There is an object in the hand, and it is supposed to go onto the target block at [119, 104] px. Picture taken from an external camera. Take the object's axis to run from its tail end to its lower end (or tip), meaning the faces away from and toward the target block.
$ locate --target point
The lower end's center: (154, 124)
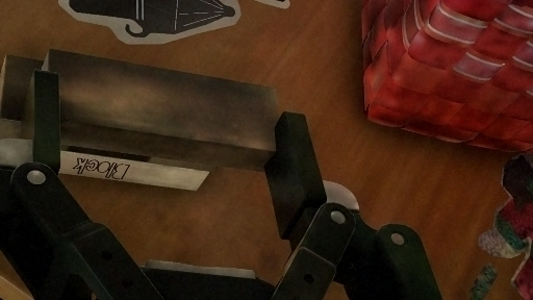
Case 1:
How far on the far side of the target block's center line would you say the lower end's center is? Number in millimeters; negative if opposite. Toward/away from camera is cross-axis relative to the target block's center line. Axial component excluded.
-5.5
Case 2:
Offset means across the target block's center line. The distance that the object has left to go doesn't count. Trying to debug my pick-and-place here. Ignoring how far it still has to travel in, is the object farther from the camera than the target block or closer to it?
Closer
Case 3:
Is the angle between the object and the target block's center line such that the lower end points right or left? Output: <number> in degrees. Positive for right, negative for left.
-0.7
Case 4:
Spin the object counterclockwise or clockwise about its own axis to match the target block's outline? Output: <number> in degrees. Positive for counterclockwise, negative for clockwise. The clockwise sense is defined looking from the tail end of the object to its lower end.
-0.5
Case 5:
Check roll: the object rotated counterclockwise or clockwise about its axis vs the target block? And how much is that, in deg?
0.5° counterclockwise
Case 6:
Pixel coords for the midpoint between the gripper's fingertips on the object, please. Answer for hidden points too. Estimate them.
(164, 95)
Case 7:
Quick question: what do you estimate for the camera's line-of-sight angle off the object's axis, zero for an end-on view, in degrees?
34.5
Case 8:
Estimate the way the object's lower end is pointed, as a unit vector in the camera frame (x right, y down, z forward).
[-0.38, 0.46, 0.80]
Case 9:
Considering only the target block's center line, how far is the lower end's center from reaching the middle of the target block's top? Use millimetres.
7.0 mm
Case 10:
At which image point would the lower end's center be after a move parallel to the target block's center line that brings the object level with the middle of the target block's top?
(148, 135)
